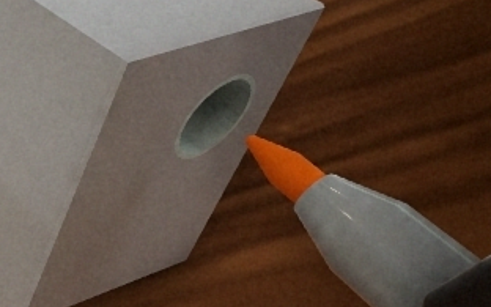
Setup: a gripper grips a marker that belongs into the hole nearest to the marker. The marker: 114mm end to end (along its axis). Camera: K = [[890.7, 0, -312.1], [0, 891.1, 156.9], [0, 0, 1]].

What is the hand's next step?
Swing the marker's rear end 6° toward the top of the picture and 7° toward the viewer, pivoting on its leading end. Shift the marker 10 mm away from the viewer. Then guide it straight in.
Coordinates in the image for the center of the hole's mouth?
[215, 117]
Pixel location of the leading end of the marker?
[246, 136]
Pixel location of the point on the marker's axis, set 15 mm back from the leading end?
[355, 227]
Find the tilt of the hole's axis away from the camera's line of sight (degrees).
66
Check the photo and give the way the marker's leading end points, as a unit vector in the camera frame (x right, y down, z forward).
[-0.45, -0.69, 0.57]
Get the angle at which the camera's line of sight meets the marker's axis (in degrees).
75
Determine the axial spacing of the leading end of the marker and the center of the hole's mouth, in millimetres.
9
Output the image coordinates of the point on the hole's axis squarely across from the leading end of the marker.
[272, 155]
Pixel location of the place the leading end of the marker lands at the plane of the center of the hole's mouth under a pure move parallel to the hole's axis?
[187, 97]
